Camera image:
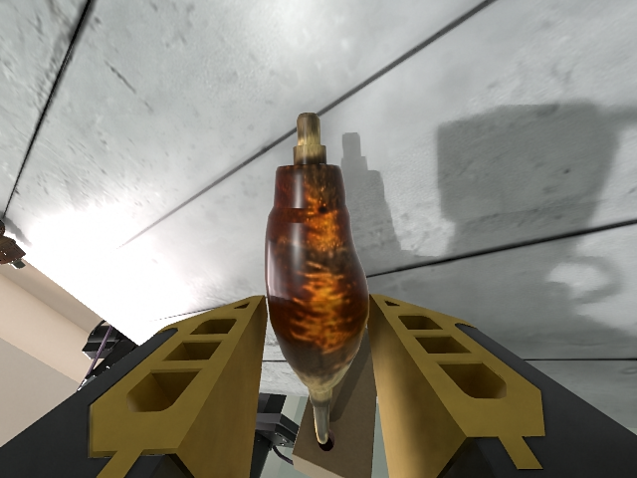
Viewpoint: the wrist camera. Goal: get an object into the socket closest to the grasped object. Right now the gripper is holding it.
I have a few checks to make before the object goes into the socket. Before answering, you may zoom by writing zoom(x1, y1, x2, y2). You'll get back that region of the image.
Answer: zoom(270, 378, 370, 478)
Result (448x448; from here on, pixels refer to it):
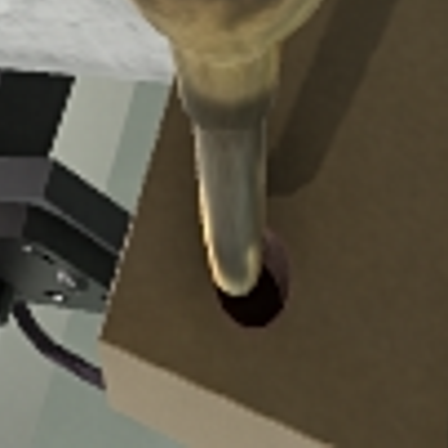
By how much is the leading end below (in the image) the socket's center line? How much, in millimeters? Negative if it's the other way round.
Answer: 0.3
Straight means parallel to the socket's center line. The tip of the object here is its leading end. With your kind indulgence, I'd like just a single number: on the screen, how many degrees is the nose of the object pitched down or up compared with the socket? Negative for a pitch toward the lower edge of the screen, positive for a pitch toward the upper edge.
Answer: -18°
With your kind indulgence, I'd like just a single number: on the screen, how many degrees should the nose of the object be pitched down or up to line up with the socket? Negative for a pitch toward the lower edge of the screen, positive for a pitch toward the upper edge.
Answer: +18°
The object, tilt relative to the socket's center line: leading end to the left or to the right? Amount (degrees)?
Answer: 4° right
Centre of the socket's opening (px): (252, 274)
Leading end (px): (236, 270)
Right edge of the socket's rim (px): (290, 274)
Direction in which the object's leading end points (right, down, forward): [0.05, 0.96, 0.28]
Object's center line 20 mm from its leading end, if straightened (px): (243, 216)
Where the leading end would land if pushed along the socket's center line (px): (235, 277)
